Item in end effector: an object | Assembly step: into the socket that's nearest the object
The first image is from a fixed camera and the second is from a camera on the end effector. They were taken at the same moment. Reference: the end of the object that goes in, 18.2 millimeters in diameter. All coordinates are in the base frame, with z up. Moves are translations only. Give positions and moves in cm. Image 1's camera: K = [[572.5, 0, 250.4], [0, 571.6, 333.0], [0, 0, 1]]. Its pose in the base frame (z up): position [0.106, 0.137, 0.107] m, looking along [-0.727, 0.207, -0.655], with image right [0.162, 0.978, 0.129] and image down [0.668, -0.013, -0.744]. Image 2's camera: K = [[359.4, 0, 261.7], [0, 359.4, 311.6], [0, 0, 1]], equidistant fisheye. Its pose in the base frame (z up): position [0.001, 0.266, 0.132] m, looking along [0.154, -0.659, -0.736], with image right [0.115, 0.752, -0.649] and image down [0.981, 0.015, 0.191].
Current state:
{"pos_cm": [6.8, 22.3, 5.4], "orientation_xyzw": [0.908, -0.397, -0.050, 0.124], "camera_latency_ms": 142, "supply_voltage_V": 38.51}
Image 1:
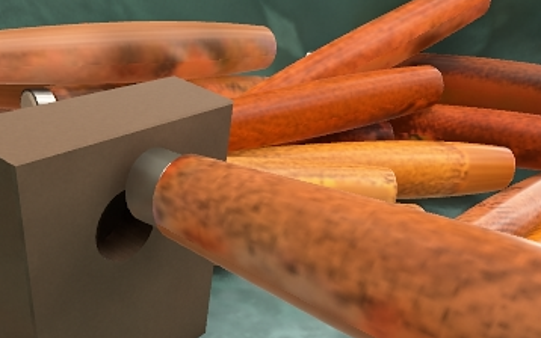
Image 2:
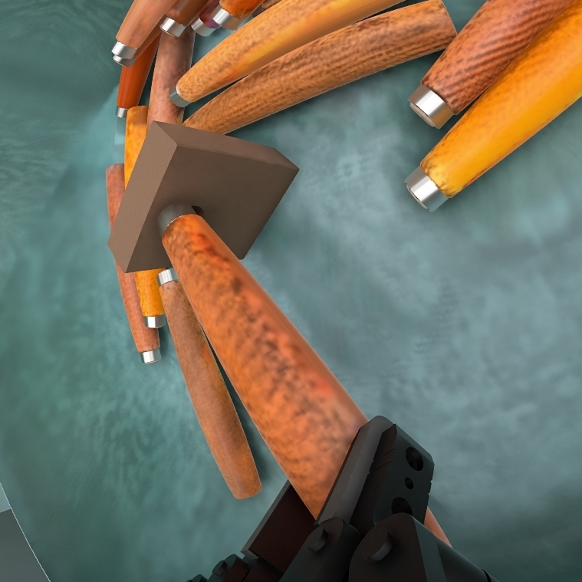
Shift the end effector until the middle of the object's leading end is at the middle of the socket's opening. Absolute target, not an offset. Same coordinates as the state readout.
[7.0, 21.8, 4.4]
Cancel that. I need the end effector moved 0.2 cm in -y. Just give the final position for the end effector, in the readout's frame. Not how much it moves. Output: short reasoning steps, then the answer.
Now at [6.8, 22.3, 5.4]
Move by [0.0, -0.2, 0.0]
x: 6.8 + 0.0 = 6.8
y: 22.3 - 0.2 = 22.1
z: 5.4 + 0.0 = 5.4
Answer: [6.8, 22.1, 5.4]
